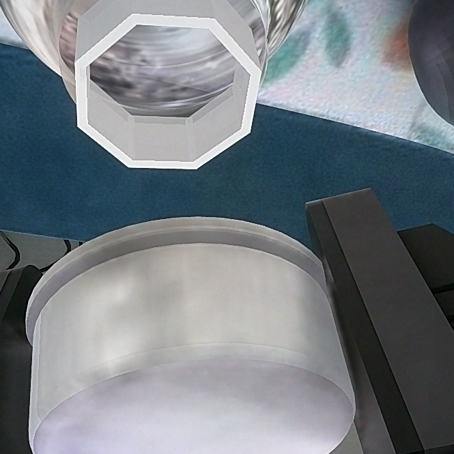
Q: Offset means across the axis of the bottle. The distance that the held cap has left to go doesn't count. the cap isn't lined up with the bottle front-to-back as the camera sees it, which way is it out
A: back, away from the camera
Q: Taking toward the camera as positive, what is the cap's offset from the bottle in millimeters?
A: -3.0 mm
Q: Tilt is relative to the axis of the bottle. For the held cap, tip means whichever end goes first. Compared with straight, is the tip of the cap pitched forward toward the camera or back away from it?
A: The tip is pitched forward toward the camera.
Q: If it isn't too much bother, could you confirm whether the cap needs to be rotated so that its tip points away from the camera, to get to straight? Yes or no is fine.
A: Yes
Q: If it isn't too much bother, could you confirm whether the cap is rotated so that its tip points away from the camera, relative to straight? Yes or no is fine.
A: No
